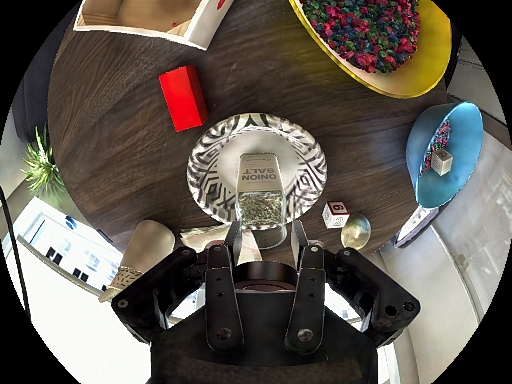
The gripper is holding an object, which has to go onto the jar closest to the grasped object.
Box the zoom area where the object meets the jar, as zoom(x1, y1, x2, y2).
zoom(220, 210, 330, 320)
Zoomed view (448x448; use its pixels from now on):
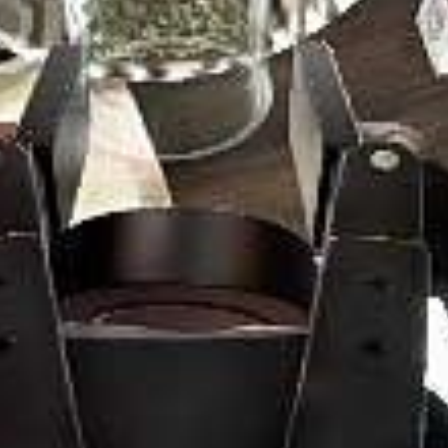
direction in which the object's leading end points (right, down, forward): [0.07, -0.62, 0.78]
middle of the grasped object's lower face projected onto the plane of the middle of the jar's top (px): (174, 112)
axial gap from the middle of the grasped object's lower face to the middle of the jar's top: 33.1 mm
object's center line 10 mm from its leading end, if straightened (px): (185, 324)
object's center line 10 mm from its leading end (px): (179, 324)

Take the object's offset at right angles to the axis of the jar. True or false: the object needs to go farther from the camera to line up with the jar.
False

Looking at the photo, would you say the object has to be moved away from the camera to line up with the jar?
No
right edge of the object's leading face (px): (315, 269)
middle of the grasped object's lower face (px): (182, 269)

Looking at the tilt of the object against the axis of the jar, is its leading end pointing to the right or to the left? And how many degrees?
right, 5°

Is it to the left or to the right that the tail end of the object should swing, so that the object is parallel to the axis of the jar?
right
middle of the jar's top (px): (171, 105)
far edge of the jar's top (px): (174, 160)
